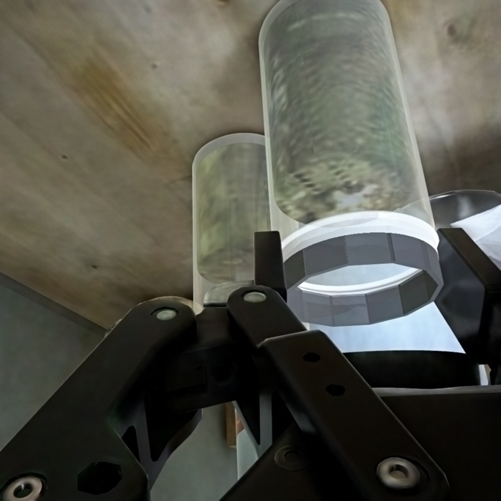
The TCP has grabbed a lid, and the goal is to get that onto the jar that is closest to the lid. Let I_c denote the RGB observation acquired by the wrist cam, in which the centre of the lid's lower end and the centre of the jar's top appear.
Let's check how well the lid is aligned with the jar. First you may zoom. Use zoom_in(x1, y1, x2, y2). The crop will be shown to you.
zoom_in(211, 150, 501, 440)
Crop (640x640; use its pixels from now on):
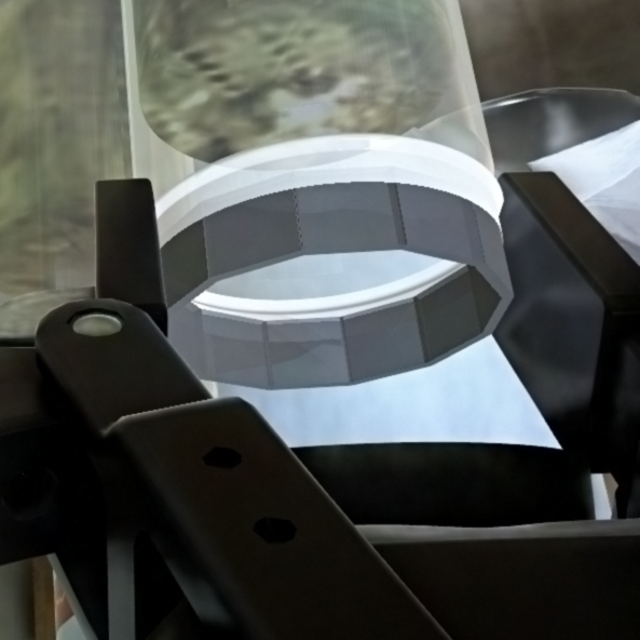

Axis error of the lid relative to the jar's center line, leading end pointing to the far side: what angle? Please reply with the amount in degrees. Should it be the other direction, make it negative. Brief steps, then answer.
If it were straight, the lid would be seen about 73° from end-on
It's seen about 84° from end-on
Its tail end leans 84 - 73 = 11° to the far side, so its leading end points to the near side
=> -11

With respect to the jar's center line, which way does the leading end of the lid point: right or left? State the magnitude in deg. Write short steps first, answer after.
Leading end at (355, 471)
10 mm back along its center line: (362, 561)
If it were straight, that would be at (369, 558)
The difference has a component of 7.3 px left
At about 9.1 px/mm, that's 7.3 / 9.1 = 0.8 mm
Its tail end leans asin(0.8 / 10) = 5° that way, so its leading end points right
=> 5° right

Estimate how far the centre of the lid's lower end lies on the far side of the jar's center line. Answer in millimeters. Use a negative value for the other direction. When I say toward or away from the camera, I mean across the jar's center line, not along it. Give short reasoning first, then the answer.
Leading end at (355, 471), jar at (329, 327)
Gap along the axis ≈ 20.2 mm
Pushed straight on, it lands at (329, 310)
Its miss has a component of 16.2 px to the near side
Scale that way ≈ 3.2 px/mm
Offset = 16.2 / 3.2 = 5.1 mm
=> -5.1
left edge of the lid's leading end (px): (137, 480)
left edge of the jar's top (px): (155, 351)
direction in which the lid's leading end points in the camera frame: [-0.02, -0.96, 0.30]
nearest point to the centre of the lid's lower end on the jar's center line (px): (354, 484)
